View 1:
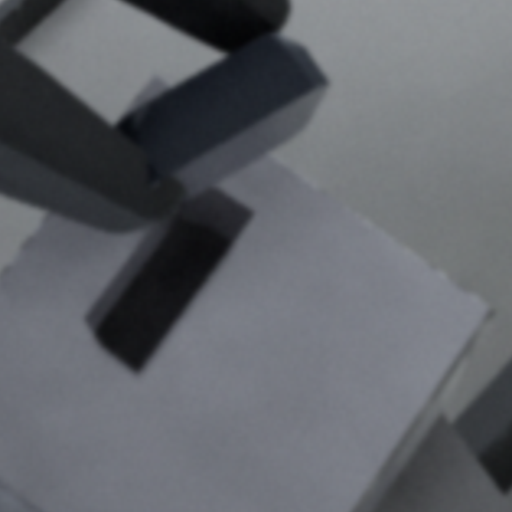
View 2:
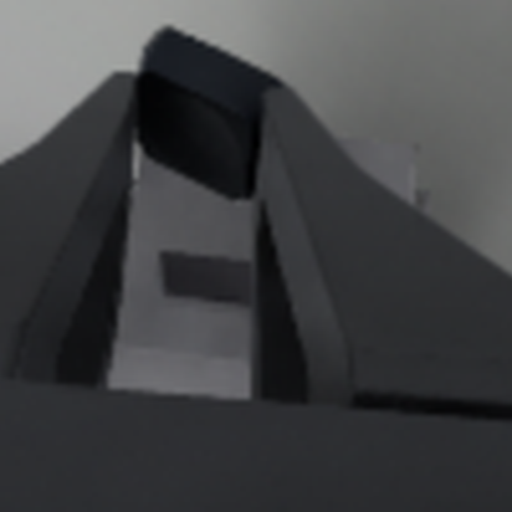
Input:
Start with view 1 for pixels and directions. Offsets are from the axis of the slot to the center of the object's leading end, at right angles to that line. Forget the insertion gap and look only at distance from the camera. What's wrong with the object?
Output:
Too far from the camera.
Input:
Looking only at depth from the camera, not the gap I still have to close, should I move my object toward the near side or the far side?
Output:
Toward the near side.
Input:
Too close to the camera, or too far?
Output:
Too far.
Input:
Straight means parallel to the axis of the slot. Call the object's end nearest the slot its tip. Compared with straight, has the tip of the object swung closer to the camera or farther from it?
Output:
farther
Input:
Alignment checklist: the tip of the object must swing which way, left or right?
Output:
right
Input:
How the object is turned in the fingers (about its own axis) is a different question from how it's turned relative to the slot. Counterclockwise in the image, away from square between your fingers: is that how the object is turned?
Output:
No
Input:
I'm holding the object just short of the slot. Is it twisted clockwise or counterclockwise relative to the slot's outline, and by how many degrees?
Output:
Clockwise, 23 degrees.
